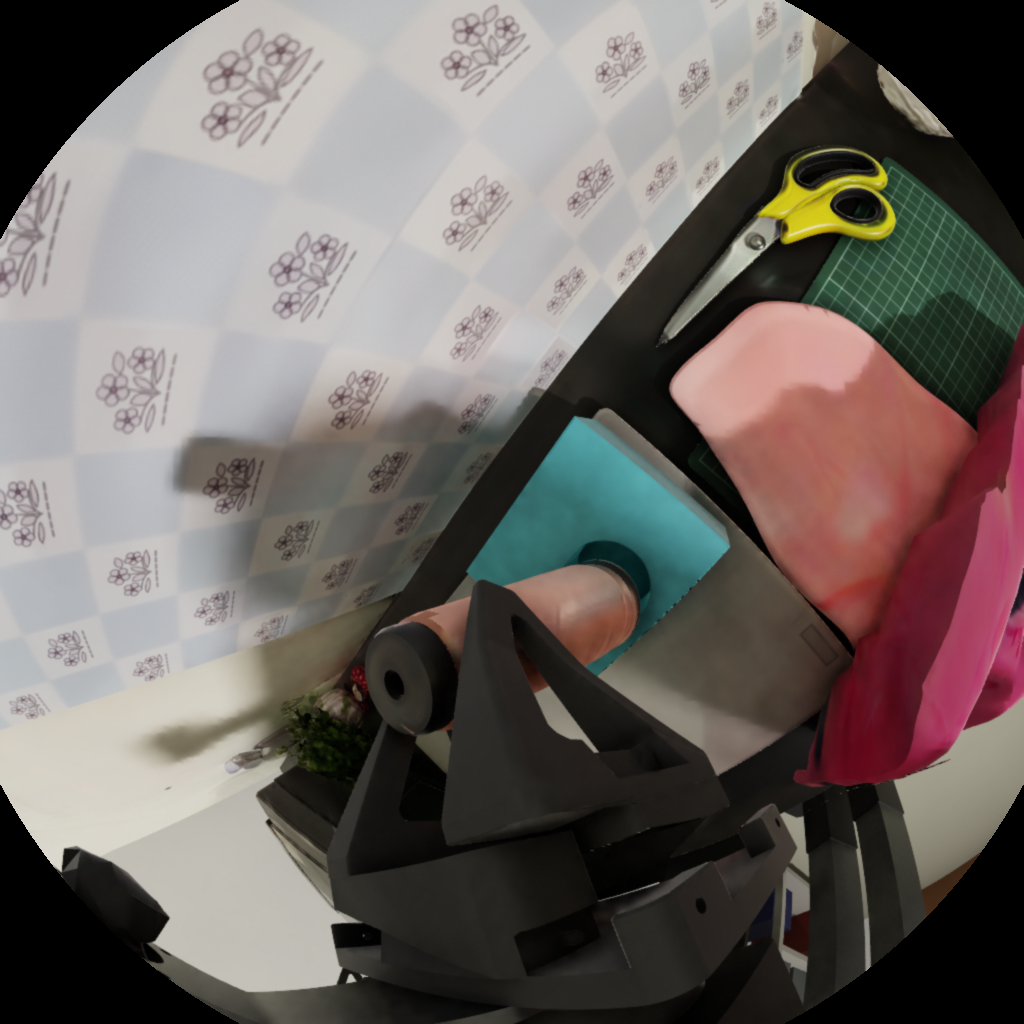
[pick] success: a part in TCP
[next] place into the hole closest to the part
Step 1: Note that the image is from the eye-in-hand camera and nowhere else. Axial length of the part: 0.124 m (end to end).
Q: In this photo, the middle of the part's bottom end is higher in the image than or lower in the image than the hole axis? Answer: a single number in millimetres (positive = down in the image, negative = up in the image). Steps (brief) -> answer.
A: Leading end at [597, 605], hole at [603, 586]
Gap along the axis ≈ 6.5 mm
Pushed straight in, it lands at [601, 600]
Its miss has a component of 14.3 px down in the image
Scale that way ≈ 1.79 px/mm
Offset = 14.3 / 1.79 = 8.0 mm
Final answer: 8.0
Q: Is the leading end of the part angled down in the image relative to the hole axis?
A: Yes
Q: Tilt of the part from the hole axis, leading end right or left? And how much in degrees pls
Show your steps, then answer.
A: Leading end at [597, 605]
50 mm back along its center line: [545, 628]
If it were straight, that would be at [564, 652]
The difference has a component of 22.3 px left
At about 2.4 px/mm, that's 22.3 / 2.4 = 9.3 mm
Its back end leans asin(9.3 / 50) = 11° that way, so its leading end points right
Final answer: Right, 11°
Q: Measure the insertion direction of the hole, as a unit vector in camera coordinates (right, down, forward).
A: [0.45, -0.17, 0.88]
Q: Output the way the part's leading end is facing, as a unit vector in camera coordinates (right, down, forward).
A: [0.60, 0.02, 0.80]
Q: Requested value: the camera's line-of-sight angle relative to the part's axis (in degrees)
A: 27°
